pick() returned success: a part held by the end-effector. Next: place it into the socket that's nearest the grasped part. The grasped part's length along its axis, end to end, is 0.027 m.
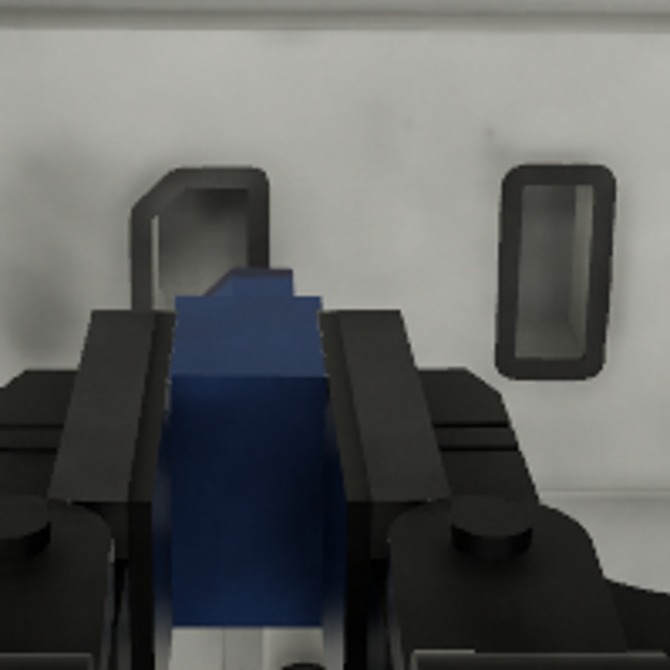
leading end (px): (246, 361)
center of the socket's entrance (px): (200, 273)
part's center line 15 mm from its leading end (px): (247, 436)
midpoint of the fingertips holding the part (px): (247, 458)
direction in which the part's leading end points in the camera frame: [-0.02, -0.32, 0.95]
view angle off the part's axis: 23.5°
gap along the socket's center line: 0.0311 m
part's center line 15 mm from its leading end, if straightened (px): (245, 432)
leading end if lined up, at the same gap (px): (190, 392)
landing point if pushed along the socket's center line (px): (248, 247)
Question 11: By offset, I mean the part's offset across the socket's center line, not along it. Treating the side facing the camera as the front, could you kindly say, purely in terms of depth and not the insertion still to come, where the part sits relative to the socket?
In front of it
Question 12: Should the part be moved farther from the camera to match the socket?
Yes
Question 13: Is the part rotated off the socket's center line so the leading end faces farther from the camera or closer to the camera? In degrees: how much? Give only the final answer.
1.3° closer
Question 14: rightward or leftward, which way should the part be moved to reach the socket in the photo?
leftward
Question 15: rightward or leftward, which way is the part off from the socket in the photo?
rightward
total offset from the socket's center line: 0.0058 m
